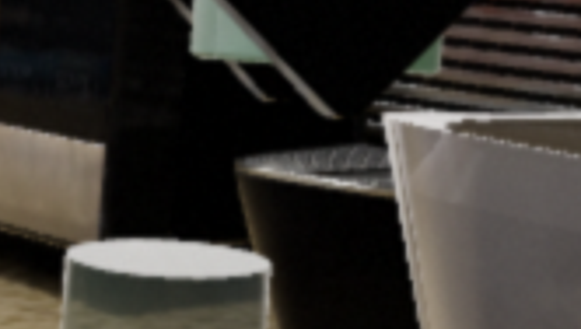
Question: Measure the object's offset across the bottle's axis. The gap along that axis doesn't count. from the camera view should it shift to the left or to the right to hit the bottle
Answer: to the left
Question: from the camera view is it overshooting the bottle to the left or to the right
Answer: to the right
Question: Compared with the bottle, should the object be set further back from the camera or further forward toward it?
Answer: Further forward
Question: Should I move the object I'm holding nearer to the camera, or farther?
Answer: I should move it nearer.
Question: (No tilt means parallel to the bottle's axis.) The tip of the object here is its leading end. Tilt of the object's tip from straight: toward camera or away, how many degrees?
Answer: Toward, 5°
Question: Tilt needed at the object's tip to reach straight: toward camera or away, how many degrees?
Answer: Away, 5°
